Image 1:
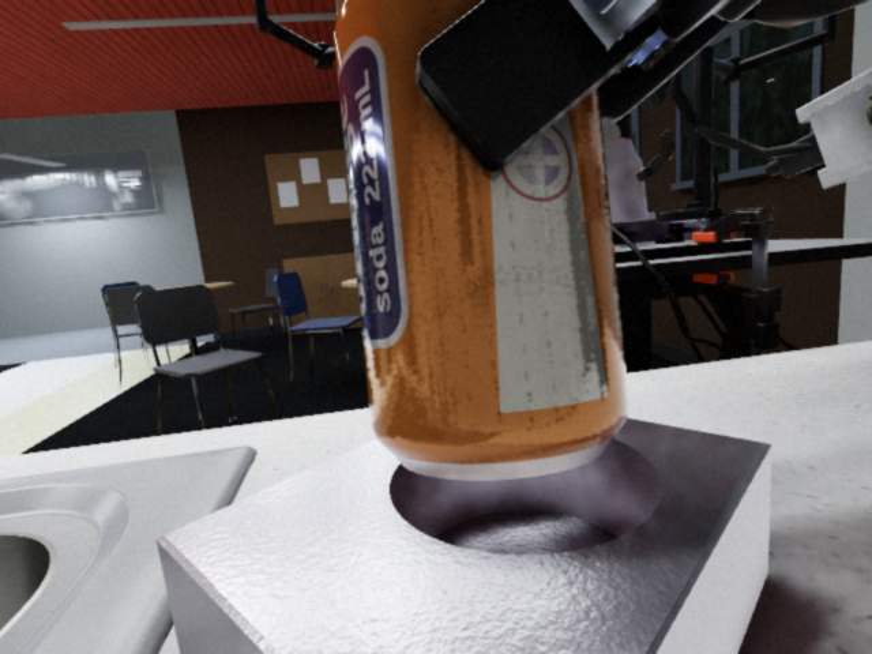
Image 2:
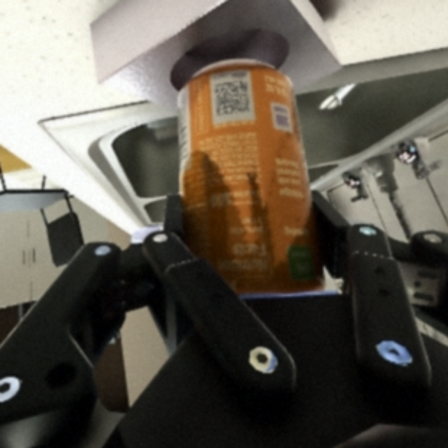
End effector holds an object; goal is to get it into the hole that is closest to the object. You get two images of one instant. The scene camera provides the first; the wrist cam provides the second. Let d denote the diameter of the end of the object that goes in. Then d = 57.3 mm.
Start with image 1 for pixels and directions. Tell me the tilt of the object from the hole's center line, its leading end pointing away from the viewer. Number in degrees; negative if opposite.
-10

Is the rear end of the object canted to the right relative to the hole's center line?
no

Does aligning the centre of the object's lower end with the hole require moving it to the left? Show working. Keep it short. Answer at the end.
Leading end at [500, 450], hole at [519, 472]
Gap along the axis ≈ 6.8 mm
Pushed straight in, it lands at [502, 477]
Its miss has a component of 17.0 px to the left
Scale that way ≈ 4.33 px/mm
Offset = 17.0 / 4.33 = 3.9 mm
So: no

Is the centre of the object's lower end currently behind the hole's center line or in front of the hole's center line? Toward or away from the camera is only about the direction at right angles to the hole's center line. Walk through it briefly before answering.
Image 1: leading end at [500, 450], hole at [519, 472]
Image 2: leading end at [233, 83], hole at [229, 68]
Let g be the gap along the axis, d the offset away from image 1's camera, and s the offset to the right in image 1
s ≈ -3.9 mm
In image 1 it looks 5.0 mm out along the axis: 0.89 g + 0.45 d + 0.01 s = 5.0
In image 2 it looks -0.1 mm across the axis (right is positive): -0.86 d + 0.51 s = -0.1
Solving: g = 6.8 mm, d = -2.2 mm
So: in front
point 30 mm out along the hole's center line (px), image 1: [510, 348]
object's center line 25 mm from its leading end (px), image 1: [489, 341]
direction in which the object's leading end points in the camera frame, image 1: [0.10, 0.99, 0.00]
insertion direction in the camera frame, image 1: [0.09, 0.98, 0.17]
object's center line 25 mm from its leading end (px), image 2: [237, 128]
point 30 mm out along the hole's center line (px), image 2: [245, 121]
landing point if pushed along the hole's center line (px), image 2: [230, 72]

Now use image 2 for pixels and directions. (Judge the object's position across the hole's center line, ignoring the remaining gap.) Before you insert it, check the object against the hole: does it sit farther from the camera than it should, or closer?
Farther

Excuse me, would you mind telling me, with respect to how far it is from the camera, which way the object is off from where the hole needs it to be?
Too far from the camera
